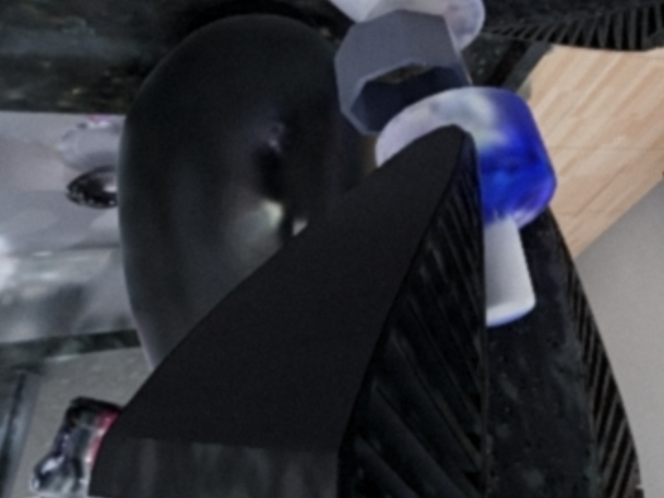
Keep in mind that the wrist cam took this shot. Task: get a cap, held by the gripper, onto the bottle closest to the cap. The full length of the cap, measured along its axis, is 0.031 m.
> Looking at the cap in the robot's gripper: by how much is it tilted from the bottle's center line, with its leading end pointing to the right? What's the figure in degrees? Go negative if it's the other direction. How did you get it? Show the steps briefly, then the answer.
Leading end at (454, 135)
30 mm back along its center line: (502, 307)
If it were straight, that would be at (503, 307)
The difference has a component of 1.6 px to the left
At about 6.67 px/mm, that's 1.6 / 6.67 = 0.2 mm
Its back end leans asin(0.2 / 30) = 0° that way
=> 0

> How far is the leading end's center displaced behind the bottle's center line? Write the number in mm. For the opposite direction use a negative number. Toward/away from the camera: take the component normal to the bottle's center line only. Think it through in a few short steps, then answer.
Leading end at (454, 135), bottle at (409, 100)
Gap along the axis ≈ 5.3 mm
Pushed straight on, it lands at (447, 111)
Its miss has a component of 20.9 px away from the viewer
Scale that way ≈ 2.96 px/mm
Offset = 20.9 / 2.96 = 7.1 mm
=> 7.1

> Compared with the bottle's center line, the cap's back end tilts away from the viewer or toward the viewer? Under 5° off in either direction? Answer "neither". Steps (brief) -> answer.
If it were straight, the cap would be seen about 60° from end-on
It's seen about 60° from end-on
Its back end leans 60 - 60 = 0°
=> neither
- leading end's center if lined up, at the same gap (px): (415, 124)
